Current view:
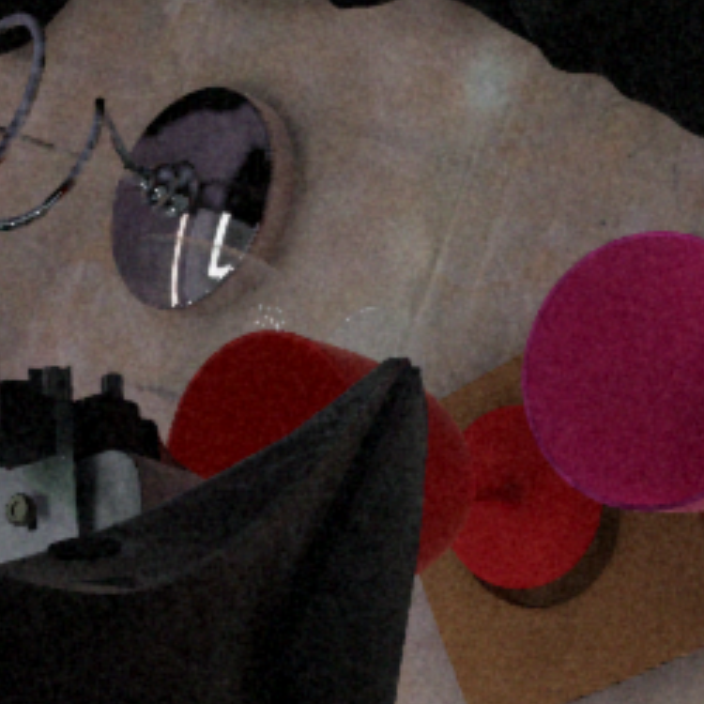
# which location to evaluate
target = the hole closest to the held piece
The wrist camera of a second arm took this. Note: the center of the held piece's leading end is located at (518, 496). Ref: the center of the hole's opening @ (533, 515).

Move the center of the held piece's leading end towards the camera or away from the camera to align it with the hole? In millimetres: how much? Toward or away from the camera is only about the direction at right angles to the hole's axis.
towards, 1.4 mm
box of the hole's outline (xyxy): [453, 422, 619, 608]
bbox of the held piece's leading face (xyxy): [440, 404, 603, 588]
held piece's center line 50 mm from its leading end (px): (457, 489)
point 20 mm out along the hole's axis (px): (511, 514)
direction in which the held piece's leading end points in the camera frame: [0.39, 0.23, 0.89]
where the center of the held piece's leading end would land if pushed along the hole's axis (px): (531, 497)
